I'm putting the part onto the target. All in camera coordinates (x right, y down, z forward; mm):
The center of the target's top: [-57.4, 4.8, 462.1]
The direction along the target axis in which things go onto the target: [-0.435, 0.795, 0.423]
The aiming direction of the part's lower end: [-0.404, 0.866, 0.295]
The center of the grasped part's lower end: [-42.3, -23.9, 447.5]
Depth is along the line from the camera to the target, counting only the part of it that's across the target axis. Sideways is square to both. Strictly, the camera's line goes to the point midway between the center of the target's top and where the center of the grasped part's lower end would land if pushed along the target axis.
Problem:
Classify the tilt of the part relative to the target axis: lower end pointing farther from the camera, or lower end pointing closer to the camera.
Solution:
Closer

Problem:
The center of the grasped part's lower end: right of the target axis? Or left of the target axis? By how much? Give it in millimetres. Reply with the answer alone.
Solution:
Left, 0.4 mm

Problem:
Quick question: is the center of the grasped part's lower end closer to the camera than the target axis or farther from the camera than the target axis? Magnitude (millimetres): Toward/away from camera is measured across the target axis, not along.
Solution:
Farther, 0.6 mm

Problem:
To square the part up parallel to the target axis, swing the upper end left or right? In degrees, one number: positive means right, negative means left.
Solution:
+3
